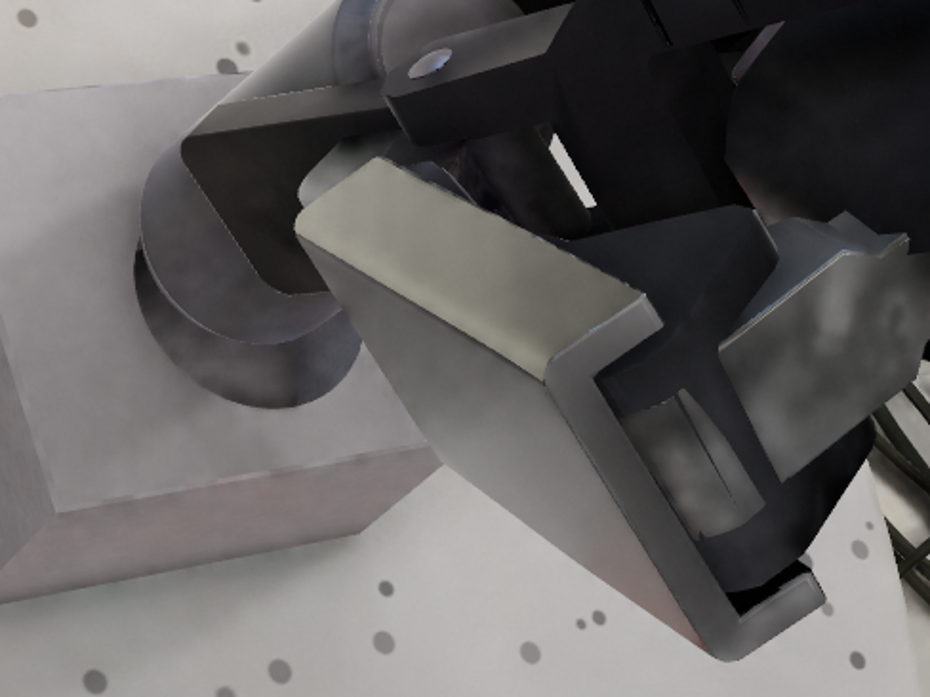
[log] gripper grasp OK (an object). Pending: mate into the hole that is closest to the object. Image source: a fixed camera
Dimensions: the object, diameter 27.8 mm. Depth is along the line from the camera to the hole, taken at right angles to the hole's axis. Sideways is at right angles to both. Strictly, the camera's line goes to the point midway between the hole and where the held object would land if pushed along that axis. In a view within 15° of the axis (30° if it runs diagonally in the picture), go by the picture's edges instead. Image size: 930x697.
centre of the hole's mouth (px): (251, 292)
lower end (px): (230, 246)
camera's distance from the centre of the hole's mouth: 36.0 cm
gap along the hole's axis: 2.8 mm
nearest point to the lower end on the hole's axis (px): (260, 282)
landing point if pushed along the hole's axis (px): (221, 256)

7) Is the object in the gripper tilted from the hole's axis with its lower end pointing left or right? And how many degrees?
5° left

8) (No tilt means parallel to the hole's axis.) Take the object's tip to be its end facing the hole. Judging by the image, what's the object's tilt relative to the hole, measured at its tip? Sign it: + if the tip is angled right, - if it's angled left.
-5°

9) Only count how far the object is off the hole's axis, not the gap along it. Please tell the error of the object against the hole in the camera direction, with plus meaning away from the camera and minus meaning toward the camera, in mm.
+0.8 mm

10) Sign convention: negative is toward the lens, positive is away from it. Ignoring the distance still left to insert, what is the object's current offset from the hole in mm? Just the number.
0.8

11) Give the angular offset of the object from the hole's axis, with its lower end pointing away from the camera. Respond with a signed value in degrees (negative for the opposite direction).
2

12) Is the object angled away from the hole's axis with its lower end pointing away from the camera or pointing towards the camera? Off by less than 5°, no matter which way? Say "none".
none
